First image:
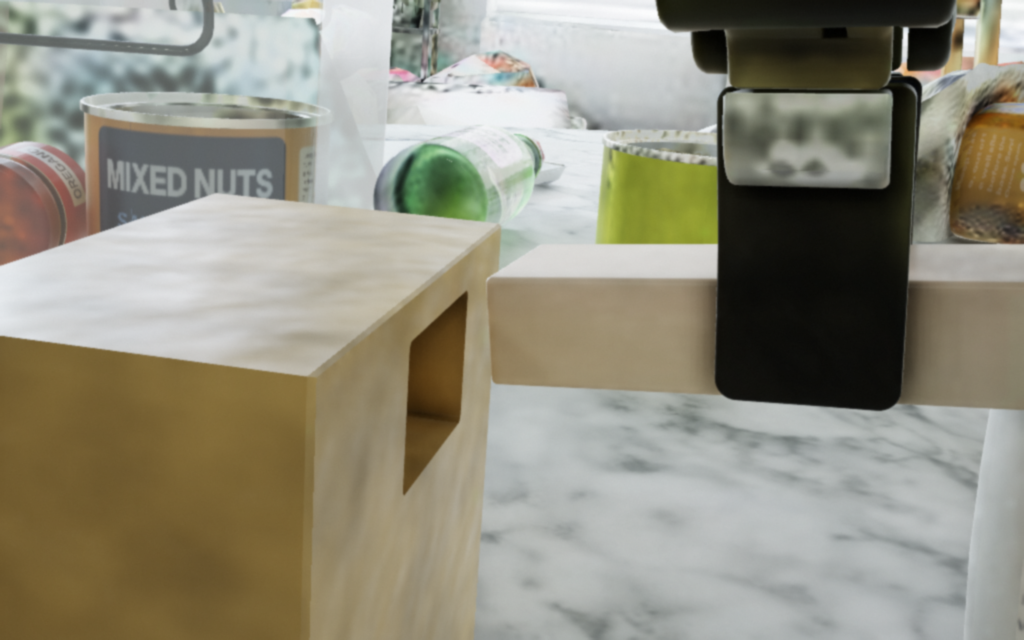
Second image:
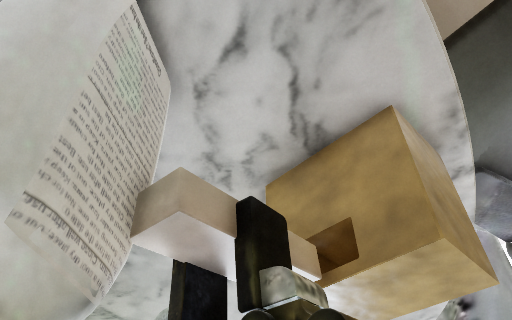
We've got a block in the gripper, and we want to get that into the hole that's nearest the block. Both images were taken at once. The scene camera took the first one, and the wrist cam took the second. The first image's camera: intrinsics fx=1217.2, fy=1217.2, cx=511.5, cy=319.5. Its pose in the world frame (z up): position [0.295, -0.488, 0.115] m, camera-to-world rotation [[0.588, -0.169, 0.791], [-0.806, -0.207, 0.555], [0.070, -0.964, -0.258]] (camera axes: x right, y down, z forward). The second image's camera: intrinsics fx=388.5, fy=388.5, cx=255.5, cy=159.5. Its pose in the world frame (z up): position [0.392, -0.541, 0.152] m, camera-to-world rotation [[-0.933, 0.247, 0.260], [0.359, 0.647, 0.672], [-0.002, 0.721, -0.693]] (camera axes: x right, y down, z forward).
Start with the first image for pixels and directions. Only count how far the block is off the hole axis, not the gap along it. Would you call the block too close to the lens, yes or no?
No
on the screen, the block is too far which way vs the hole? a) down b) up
b
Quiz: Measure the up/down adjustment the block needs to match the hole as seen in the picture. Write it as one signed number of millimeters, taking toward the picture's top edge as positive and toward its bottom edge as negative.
-12 mm
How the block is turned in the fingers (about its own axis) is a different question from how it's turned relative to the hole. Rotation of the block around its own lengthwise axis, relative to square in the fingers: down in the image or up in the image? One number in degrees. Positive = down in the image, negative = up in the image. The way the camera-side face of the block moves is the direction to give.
1
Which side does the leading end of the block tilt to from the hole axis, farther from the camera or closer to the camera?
Farther
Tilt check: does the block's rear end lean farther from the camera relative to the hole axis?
No
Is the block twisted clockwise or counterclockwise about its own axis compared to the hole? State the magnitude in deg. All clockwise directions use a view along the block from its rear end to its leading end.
0°
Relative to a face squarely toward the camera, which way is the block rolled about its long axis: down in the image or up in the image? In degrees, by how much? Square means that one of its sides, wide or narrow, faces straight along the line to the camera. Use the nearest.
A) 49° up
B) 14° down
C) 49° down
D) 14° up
B
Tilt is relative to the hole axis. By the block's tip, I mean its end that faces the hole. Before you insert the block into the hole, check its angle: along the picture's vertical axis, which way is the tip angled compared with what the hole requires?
Down
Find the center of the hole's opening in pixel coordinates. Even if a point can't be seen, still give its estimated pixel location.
[437, 385]
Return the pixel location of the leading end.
[515, 310]
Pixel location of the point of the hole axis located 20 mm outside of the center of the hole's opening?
[584, 405]
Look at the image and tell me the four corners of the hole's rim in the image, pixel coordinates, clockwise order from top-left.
[409, 342], [468, 288], [460, 421], [402, 498]
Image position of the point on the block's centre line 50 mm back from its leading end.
[886, 319]
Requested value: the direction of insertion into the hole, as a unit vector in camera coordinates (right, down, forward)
[-0.98, -0.12, 0.18]
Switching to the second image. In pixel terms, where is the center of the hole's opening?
[326, 249]
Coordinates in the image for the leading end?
[295, 271]
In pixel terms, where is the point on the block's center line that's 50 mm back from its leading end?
[213, 232]
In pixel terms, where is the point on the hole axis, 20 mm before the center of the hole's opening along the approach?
[296, 231]
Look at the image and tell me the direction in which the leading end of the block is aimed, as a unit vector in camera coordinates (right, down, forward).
[0.62, 0.45, 0.64]
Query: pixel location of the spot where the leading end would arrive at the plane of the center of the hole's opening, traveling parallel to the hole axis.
[306, 277]
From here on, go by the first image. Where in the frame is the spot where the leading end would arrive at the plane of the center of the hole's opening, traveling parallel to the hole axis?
[463, 304]
